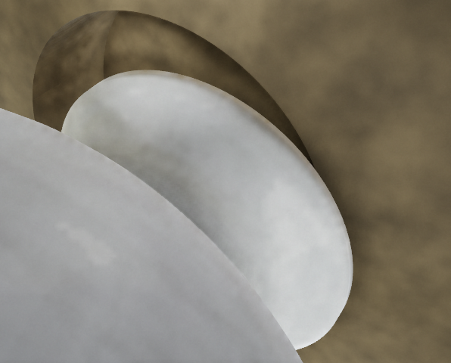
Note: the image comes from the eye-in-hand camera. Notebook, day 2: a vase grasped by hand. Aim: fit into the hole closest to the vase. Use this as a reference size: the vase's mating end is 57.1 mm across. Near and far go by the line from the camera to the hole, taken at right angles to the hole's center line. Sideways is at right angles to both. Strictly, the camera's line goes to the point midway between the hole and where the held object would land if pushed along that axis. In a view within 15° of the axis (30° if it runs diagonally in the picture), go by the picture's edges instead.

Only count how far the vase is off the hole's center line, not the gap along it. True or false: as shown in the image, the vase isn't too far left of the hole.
True

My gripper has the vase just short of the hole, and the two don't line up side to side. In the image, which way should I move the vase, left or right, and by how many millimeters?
Left, 8 mm

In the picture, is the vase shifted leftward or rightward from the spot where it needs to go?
It's shifted rightward.

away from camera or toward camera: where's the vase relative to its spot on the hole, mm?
toward camera, 12 mm

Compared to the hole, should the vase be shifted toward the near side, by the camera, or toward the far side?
Toward the far side, 12 mm.
